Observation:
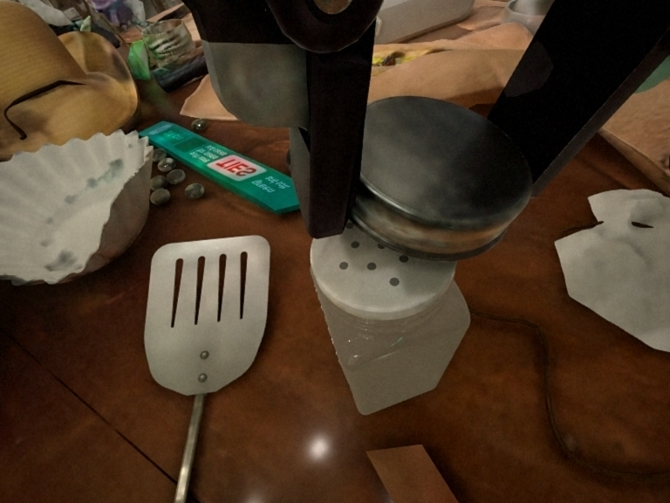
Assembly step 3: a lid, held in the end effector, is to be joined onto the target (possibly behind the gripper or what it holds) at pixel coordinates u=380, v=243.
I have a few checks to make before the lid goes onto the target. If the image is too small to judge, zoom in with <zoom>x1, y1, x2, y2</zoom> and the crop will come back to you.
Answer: <zoom>300, 50, 640, 390</zoom>
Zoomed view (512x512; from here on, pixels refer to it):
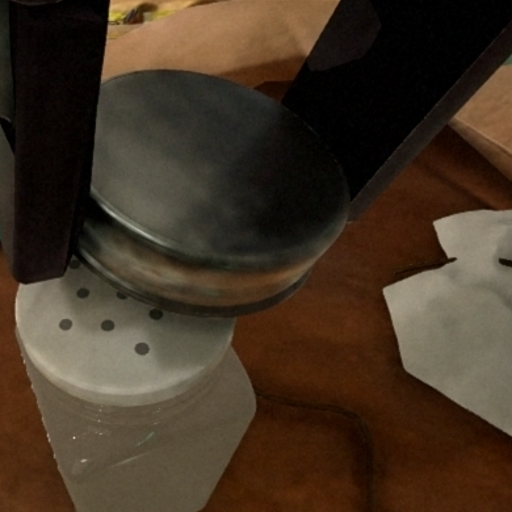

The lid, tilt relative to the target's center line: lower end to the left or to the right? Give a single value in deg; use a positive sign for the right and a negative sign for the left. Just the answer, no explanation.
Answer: -15

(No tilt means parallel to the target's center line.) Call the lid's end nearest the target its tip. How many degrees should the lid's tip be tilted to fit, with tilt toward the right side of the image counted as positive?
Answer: 15°

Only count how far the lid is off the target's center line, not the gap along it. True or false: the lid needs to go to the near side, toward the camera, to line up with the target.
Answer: True

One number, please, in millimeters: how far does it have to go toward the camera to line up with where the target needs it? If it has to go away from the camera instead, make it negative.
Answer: +9.8 mm

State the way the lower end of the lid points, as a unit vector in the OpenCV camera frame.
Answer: [-0.11, 0.55, 0.83]

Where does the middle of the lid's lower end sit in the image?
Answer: [180, 204]

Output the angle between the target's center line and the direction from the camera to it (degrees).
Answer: 38 degrees

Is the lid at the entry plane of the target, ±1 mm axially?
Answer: No

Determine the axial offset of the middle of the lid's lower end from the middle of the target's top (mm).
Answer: 11.3 mm

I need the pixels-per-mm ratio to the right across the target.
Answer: 5.7

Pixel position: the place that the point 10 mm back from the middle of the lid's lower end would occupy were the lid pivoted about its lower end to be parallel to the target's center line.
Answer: [185, 153]

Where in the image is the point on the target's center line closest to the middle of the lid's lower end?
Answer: [119, 247]

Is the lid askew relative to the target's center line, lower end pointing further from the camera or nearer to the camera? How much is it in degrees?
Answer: Further, 1 degree

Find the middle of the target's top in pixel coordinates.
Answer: [121, 291]

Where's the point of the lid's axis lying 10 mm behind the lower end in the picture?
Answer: [203, 155]
